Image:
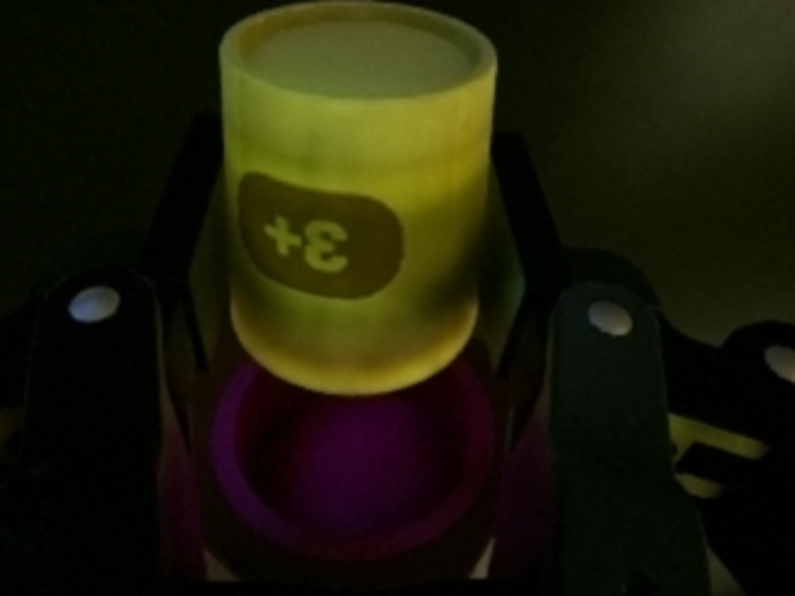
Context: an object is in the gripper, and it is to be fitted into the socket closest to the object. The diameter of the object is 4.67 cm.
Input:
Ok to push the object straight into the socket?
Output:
Not yet. Swing the object's rear end 3° further from the camera, pivoting on its leading end. Move the object 8 mm nearer to the camera. Then guide it straight in.
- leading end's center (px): [355, 293]
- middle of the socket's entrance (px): [355, 416]
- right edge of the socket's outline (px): [473, 413]
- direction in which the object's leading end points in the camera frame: [-0.05, 0.77, 0.63]
